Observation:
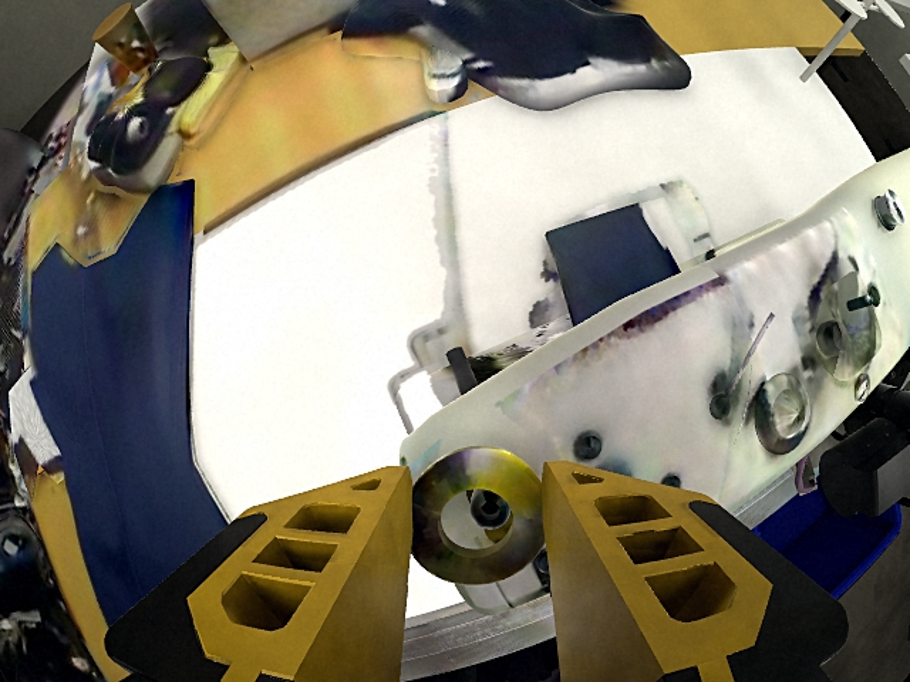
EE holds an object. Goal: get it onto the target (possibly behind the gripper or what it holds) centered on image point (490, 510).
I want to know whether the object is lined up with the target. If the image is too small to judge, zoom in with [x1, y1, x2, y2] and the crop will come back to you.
[390, 410, 640, 660]
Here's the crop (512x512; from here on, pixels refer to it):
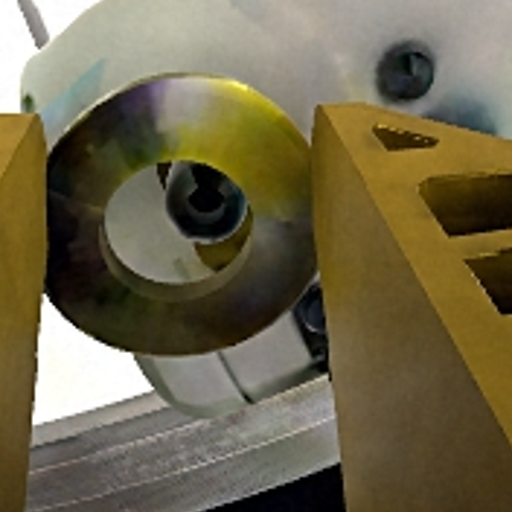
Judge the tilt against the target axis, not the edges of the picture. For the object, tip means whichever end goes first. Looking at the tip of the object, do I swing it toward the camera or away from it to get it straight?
Away
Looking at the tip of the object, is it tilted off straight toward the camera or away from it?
Toward
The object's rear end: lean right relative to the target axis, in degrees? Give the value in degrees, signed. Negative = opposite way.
0
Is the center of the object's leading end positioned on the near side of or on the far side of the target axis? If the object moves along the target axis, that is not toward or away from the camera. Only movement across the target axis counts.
near side
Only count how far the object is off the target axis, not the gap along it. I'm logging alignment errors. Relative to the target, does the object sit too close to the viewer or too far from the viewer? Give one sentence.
It sits too close to the viewer.
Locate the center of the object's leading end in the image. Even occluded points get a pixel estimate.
(174, 216)
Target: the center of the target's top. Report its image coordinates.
(207, 205)
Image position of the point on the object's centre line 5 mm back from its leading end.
(174, 231)
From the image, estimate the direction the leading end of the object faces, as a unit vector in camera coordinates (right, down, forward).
[0.05, 0.06, 1.00]
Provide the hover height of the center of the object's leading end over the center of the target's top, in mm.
11.4
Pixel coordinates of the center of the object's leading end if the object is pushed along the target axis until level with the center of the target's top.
(176, 192)
